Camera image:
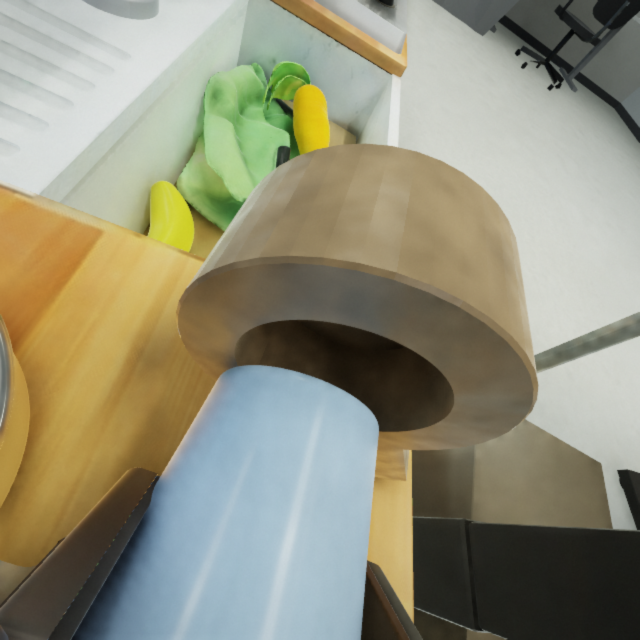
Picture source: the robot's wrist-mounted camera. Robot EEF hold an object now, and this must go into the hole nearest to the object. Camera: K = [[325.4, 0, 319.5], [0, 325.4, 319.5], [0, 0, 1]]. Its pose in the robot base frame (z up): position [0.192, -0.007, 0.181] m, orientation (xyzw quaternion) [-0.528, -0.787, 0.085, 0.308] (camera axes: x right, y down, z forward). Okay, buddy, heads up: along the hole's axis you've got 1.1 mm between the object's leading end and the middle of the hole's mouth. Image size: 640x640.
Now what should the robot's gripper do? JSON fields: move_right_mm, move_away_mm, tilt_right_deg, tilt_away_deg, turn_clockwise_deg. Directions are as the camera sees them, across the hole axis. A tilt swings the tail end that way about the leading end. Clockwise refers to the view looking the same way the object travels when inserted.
{"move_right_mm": 7.1, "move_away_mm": -13.0, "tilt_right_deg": 1, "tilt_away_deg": -1, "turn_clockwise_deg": 0}

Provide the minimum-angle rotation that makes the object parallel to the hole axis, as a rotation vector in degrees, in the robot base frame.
[0, -1, 0]

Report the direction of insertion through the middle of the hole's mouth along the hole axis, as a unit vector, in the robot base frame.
[-1.00, 0.00, 0.00]

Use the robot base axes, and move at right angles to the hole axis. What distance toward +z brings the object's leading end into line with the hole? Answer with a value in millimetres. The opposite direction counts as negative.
14

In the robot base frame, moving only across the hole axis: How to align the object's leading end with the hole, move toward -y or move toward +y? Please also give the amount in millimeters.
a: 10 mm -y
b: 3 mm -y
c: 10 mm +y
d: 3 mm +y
d
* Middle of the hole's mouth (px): (337, 387)
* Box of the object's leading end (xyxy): [220, 361, 379, 437]
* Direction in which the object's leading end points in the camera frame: [0.26, -0.78, 0.56]
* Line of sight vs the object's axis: 71 degrees
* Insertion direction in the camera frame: [0.25, -0.78, 0.57]
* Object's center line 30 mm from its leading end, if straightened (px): (249, 560)
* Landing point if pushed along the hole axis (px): (299, 401)
